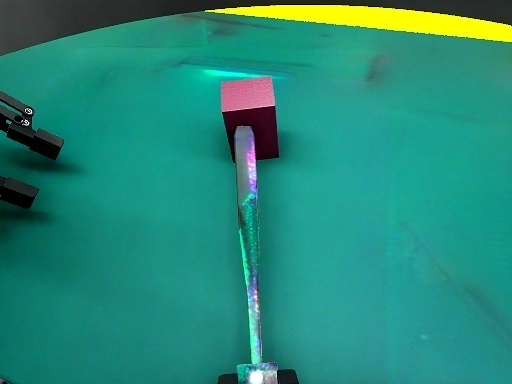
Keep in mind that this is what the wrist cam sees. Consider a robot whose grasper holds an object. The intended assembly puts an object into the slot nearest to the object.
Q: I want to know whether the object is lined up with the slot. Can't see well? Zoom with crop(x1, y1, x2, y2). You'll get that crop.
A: crop(190, 80, 290, 180)
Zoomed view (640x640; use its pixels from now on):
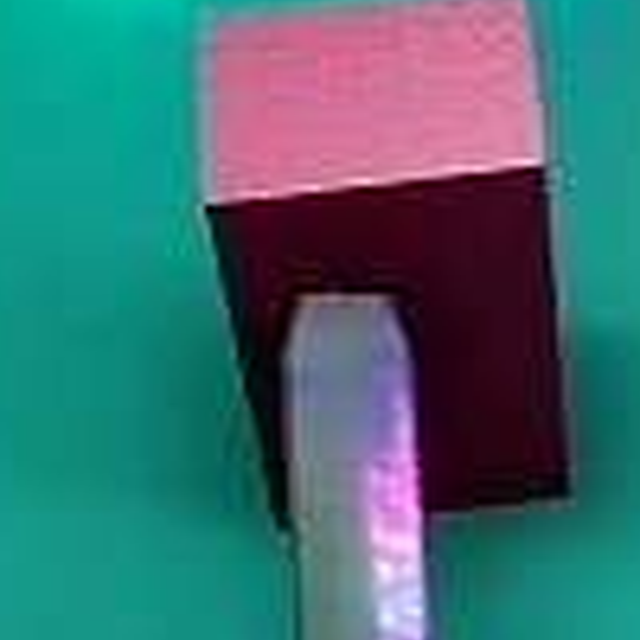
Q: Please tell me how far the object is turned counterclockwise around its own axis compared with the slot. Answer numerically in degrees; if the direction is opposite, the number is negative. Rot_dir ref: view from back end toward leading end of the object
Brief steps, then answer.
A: Across its leading end, its midline runs from [290, 303] to [394, 299]
Matched to the slot, that would run from [290, 307] to [394, 295]
So it's rolled about 6° clockwise
Answer: -6
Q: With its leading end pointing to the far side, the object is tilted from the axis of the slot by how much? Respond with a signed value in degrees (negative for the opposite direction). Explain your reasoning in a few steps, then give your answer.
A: Leading end at [342, 301]
30 mm back along its center line: [355, 531]
If it were straight, that would be at [357, 523]
The difference has a component of 8.6 px to the far side
At about 7.1 px/mm, that's 8.6 / 7.1 = 1.2 mm
Its back end leans asin(1.2 / 30) = 2° that way, so its leading end points to the near side
Answer: -2
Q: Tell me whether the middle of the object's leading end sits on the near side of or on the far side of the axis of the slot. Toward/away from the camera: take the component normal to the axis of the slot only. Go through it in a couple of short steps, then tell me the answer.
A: Leading end at [342, 301], slot at [341, 304]
Gap along the axis ≈ 1.2 mm
Pushed straight in, it lands at [342, 293]
Its miss has a component of 11.3 px to the near side
Scale that way ≈ 7.29 px/mm
Offset = 11.3 / 7.29 = 1.6 mm
Answer: Near side
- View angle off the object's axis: 46°
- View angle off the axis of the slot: 43°
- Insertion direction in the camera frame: [-0.06, -0.79, 0.60]
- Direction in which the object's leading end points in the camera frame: [-0.06, -0.82, 0.57]
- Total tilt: 2°
